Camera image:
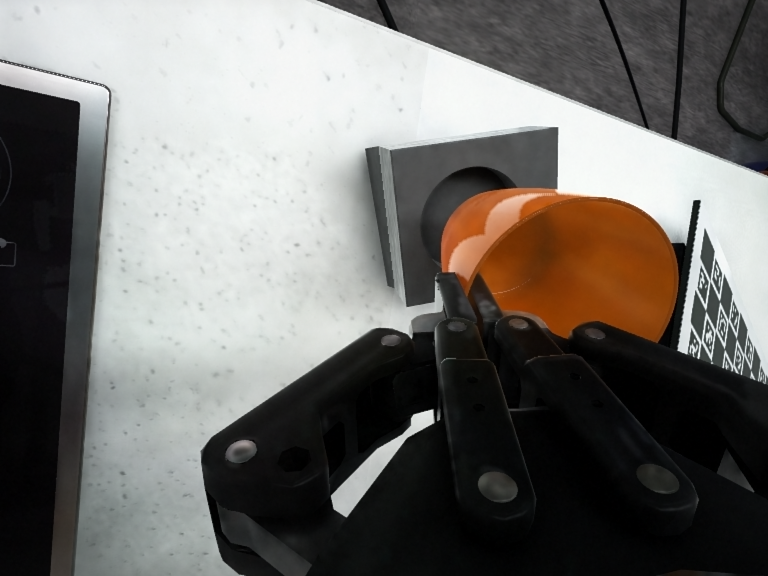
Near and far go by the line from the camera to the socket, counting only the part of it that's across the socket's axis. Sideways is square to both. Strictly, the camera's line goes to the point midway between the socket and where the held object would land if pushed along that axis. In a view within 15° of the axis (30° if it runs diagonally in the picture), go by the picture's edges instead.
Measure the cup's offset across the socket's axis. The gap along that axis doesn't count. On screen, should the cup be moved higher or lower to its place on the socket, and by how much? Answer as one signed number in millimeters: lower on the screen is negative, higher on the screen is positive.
+4 mm

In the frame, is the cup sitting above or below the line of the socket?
Below

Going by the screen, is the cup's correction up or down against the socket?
The correction is up on the screen.

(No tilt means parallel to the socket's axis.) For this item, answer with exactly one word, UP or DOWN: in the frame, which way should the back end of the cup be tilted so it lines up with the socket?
UP
